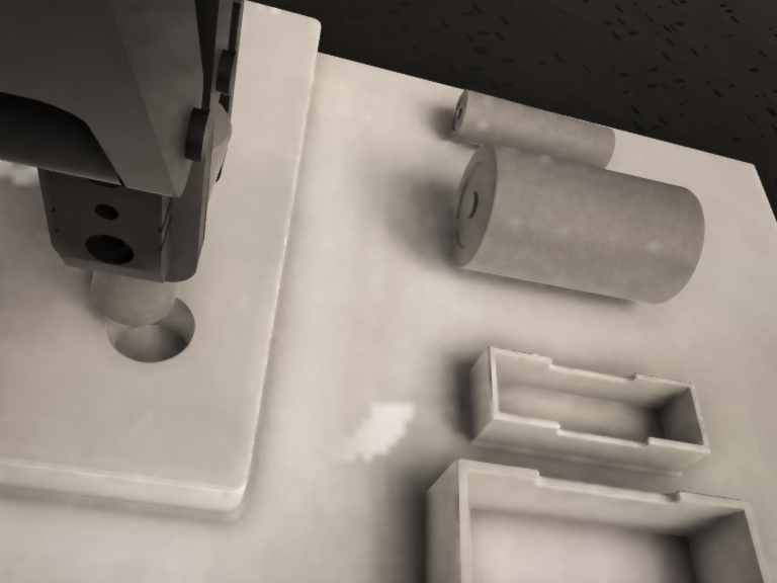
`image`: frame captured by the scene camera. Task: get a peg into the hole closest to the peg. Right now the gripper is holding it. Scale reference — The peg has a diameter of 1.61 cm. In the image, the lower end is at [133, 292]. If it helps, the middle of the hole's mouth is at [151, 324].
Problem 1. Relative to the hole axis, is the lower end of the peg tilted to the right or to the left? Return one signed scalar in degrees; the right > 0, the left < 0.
-9
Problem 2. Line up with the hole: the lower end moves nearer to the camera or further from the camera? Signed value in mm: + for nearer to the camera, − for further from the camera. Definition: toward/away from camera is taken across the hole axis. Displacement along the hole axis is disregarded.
6
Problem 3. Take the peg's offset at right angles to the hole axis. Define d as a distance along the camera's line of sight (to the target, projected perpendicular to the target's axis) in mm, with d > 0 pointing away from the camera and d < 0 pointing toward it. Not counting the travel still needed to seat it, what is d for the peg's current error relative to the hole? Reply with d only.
6
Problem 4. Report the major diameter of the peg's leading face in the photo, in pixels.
84 px
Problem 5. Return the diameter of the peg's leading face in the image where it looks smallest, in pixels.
66 px
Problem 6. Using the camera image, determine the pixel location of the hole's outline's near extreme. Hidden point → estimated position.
[152, 361]
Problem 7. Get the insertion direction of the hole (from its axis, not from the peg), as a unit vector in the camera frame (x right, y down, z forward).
[-0.27, 0.56, 0.78]
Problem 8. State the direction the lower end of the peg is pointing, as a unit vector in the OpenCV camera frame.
[-0.41, 0.54, 0.74]
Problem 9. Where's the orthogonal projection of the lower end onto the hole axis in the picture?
[151, 319]
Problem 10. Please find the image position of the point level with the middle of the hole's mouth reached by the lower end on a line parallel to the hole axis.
[134, 298]
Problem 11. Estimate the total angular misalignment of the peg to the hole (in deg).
9°
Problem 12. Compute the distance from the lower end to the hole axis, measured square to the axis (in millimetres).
7 mm
